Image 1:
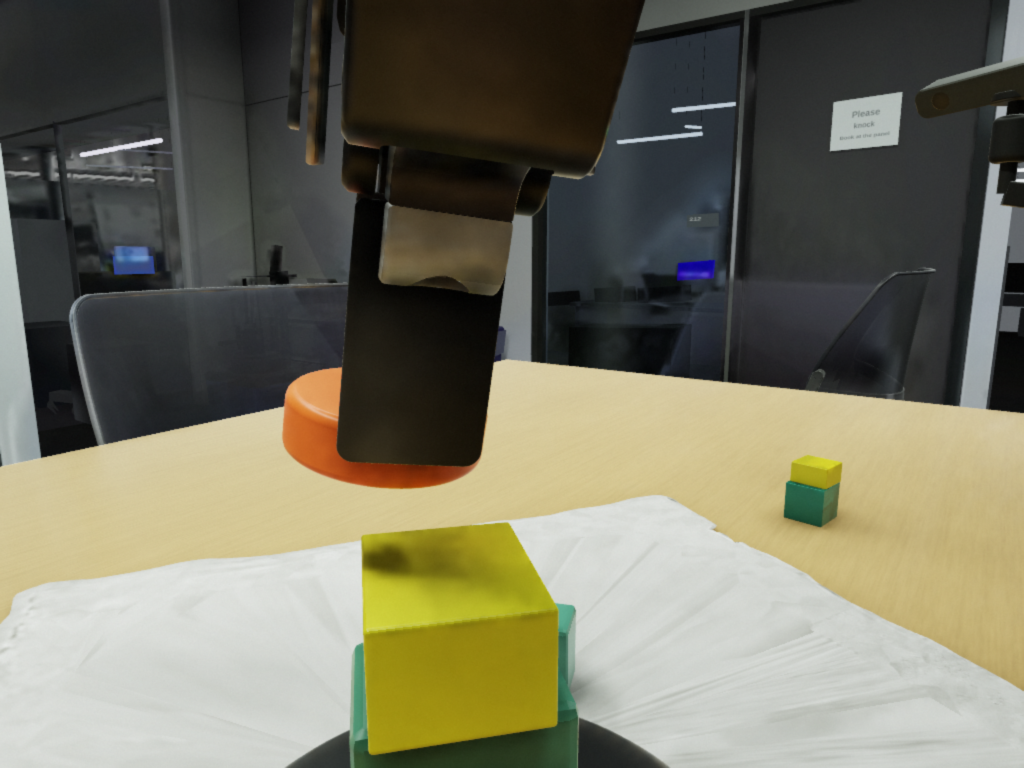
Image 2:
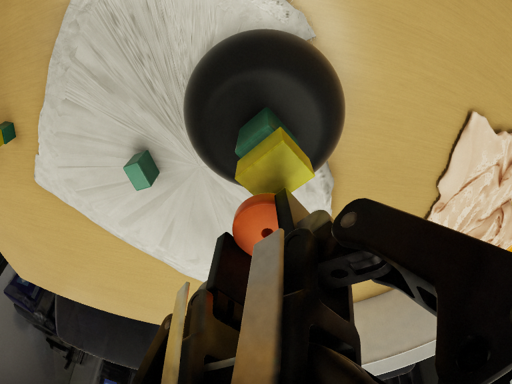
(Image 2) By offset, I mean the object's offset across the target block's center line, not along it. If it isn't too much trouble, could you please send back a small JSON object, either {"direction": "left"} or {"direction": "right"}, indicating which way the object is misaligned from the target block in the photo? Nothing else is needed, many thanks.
{"direction": "left"}
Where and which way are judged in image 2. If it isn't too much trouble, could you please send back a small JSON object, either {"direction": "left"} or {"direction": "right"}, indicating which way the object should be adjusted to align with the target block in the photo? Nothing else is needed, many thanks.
{"direction": "right"}
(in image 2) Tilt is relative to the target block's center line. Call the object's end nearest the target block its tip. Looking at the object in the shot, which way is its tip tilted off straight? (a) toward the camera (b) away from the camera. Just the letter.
b
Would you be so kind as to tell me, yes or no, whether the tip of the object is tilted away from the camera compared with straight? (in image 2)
Yes
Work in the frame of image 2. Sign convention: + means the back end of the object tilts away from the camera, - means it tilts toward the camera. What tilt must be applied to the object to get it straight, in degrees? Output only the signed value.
+10
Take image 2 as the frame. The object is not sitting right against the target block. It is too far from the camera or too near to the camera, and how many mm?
Too far from the camera, by 16.8 mm.
